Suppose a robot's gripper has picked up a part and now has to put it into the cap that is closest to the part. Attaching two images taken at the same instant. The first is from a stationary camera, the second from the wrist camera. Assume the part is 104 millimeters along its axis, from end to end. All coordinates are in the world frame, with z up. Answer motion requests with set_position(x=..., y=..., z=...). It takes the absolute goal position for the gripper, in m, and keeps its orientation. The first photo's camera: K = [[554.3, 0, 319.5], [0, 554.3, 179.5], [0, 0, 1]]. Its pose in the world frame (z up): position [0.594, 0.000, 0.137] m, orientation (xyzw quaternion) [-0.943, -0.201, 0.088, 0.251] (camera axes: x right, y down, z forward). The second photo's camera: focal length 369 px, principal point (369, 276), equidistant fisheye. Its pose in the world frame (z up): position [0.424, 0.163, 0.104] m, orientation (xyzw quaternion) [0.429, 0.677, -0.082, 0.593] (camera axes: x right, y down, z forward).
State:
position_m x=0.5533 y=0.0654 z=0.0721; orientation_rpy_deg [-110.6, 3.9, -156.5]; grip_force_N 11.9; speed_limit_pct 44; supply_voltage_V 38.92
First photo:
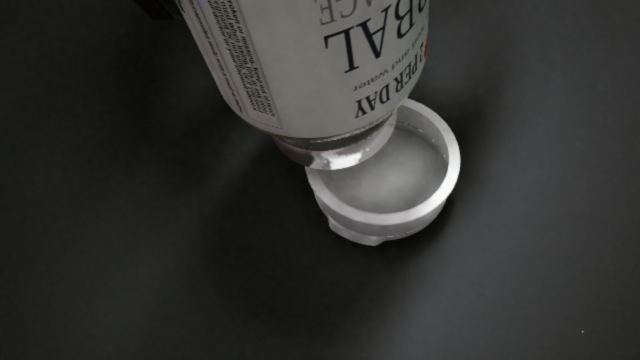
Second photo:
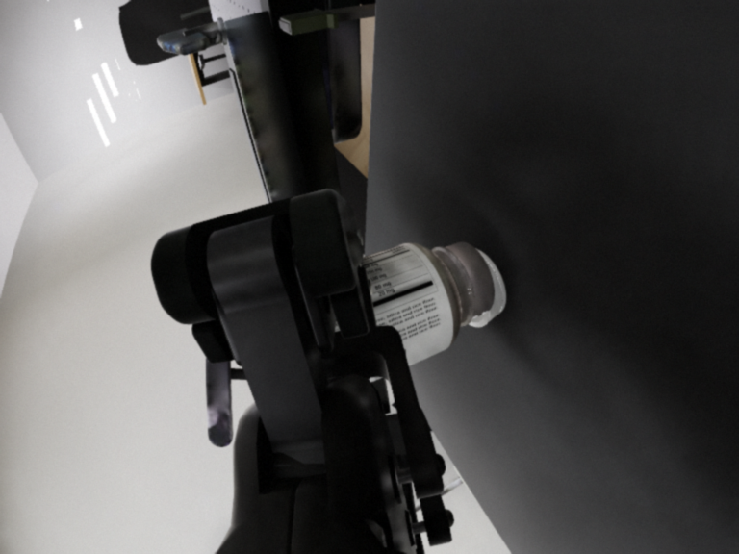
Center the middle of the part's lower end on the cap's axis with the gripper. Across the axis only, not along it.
set_position(x=0.5701, y=0.0596, z=0.0721)
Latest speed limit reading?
44%
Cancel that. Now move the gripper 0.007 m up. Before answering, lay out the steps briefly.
Now at x=0.5533 y=0.0654 z=0.0721
Move by x=0.0000 y=0.0000 z=0.0070
x: 0.5533 + 0.0000 = 0.5533
y: 0.0654 + 0.0000 = 0.0654
z: 0.0721 + 0.0070 = 0.0791
So: set_position(x=0.5533, y=0.0654, z=0.0791)
